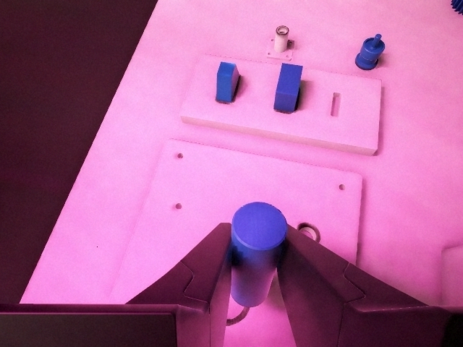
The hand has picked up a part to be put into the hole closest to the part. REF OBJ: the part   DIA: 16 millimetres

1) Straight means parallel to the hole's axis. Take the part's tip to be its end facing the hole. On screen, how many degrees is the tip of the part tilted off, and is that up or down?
18°, down
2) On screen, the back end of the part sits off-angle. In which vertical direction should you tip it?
Down
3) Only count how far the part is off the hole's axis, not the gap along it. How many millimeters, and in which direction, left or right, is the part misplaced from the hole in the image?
10.3 mm, right
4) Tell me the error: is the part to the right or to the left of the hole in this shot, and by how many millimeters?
To the right, 10.3 millimeters
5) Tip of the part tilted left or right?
Left
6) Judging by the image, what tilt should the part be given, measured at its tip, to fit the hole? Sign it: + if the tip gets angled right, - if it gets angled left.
4°
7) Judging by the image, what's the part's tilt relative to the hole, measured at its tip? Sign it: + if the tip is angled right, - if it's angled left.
-4°
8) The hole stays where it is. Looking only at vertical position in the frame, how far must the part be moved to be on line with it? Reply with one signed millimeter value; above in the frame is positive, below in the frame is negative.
-4.4 mm
